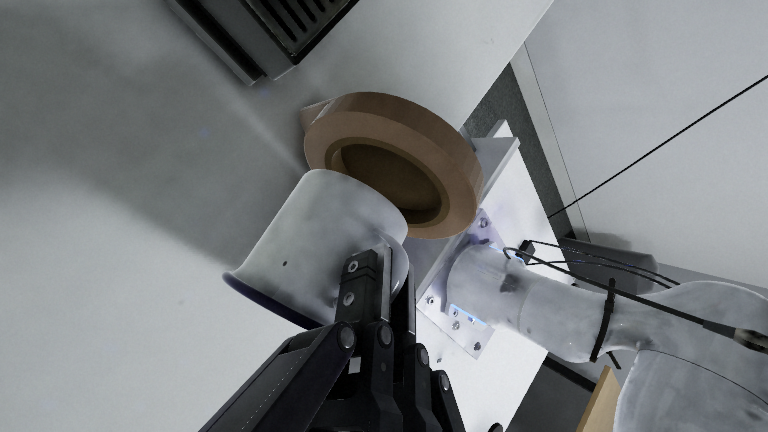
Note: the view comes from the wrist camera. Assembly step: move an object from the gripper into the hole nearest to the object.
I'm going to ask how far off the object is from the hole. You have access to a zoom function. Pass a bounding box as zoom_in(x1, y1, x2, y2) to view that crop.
zoom_in(220, 130, 490, 400)
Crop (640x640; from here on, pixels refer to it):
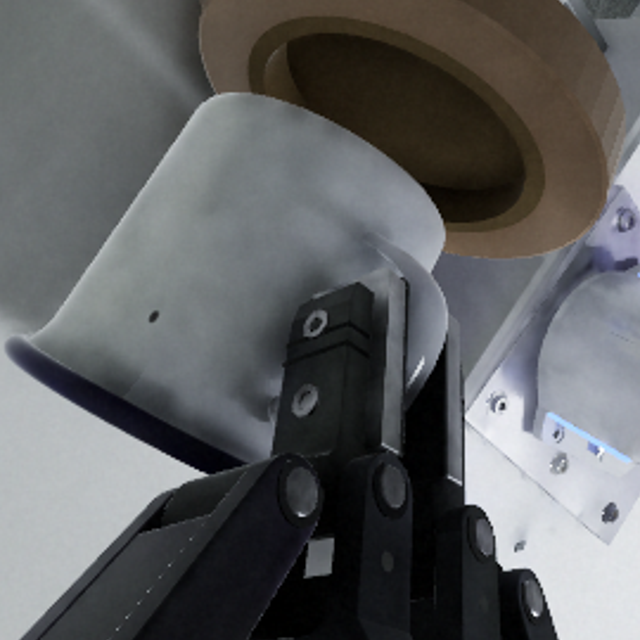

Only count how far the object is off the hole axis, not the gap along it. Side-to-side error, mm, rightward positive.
-11 mm

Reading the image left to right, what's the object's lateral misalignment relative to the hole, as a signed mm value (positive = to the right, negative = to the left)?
-11 mm

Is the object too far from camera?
Yes

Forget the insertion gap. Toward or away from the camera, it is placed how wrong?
Too far away from the camera

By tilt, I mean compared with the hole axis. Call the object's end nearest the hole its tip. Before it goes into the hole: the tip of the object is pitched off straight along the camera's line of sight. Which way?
Toward the lens
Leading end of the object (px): (327, 172)
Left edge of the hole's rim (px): (265, 70)
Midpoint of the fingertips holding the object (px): (384, 308)
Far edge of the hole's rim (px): (356, 192)
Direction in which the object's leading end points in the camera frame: [0.44, -0.83, 0.33]
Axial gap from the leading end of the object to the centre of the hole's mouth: 15 mm
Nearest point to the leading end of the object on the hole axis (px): (367, 180)
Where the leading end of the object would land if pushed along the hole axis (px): (349, 134)
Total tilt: 7°
